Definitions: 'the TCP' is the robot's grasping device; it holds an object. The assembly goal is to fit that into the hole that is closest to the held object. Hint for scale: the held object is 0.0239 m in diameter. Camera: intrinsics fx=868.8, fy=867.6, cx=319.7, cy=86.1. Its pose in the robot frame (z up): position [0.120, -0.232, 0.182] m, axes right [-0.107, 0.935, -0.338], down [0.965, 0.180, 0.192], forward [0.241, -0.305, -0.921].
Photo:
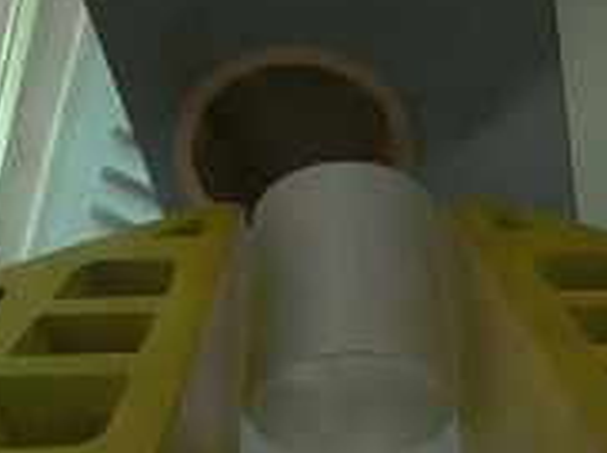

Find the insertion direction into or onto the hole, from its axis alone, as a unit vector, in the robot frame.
[-0.23, -0.36, -0.90]
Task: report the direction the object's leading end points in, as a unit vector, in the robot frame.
[-0.45, -0.36, -0.81]
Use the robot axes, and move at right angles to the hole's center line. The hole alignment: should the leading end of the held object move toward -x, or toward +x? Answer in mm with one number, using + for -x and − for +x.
4.6
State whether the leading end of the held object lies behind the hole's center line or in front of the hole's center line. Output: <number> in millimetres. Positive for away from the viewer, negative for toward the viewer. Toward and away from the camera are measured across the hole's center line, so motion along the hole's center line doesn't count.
5.6
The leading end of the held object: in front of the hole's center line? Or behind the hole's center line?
Behind
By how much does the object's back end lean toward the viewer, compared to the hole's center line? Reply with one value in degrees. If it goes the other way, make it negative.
-14
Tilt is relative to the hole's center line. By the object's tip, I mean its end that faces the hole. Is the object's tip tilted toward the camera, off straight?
Yes.
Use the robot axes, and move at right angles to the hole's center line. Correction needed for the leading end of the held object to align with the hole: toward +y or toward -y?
-y
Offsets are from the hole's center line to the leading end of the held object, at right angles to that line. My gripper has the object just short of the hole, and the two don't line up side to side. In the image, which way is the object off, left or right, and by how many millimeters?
Right, 6.6 mm
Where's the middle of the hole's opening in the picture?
(293, 154)
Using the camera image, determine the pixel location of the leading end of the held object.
(344, 225)
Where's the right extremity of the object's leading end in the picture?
(436, 224)
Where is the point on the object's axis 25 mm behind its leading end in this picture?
(352, 404)
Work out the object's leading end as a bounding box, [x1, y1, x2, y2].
[252, 162, 436, 280]
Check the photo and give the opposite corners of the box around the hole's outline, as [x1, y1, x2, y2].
[191, 62, 396, 237]
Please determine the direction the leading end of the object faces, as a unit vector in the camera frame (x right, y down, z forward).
[-0.01, -0.66, 0.75]
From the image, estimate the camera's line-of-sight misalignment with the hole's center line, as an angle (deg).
32 degrees
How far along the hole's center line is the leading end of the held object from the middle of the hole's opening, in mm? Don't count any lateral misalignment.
8.6 mm
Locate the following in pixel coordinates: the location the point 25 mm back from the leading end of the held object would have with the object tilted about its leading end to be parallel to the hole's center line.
(352, 369)
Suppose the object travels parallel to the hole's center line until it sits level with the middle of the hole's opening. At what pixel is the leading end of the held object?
(342, 188)
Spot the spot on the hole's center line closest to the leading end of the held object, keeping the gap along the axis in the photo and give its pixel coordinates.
(292, 190)
